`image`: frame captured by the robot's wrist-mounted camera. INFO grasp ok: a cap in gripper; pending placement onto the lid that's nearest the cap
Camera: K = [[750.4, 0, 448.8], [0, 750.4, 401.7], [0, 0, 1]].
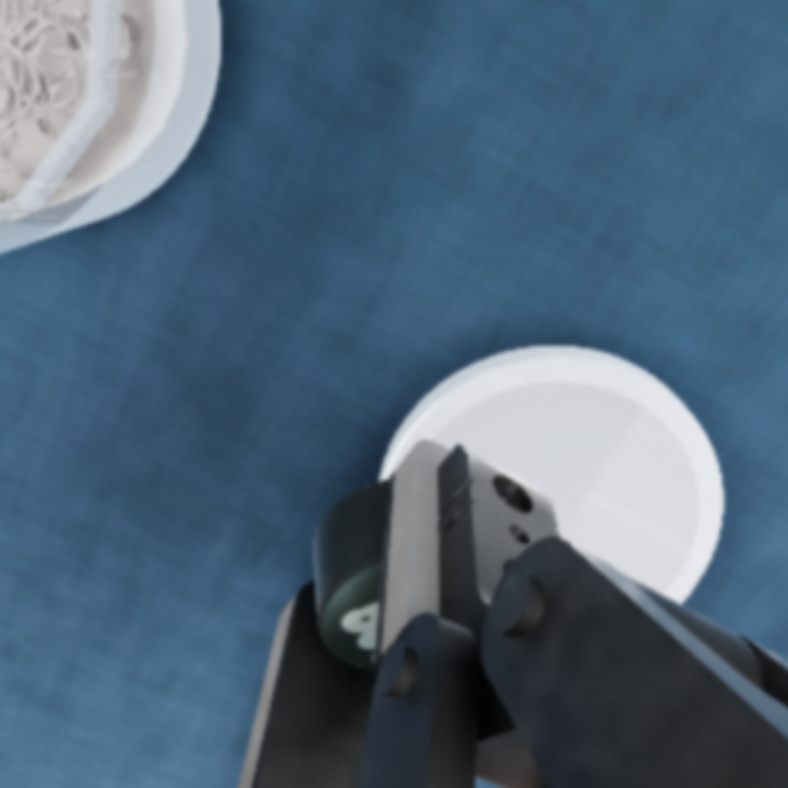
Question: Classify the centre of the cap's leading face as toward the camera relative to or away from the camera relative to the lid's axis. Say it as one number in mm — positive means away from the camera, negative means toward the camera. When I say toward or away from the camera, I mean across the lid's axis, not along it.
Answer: -3.9

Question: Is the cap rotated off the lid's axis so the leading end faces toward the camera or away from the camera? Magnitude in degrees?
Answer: toward, 18°

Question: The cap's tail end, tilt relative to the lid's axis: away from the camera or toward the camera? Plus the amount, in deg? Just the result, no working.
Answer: away, 18°
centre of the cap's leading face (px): (400, 539)
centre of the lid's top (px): (550, 524)
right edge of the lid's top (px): (725, 504)
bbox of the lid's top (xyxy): [375, 358, 724, 665]
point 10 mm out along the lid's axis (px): (559, 556)
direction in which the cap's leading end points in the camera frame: [-0.19, -0.60, 0.78]
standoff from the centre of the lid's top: 5.9 mm
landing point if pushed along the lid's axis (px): (401, 521)
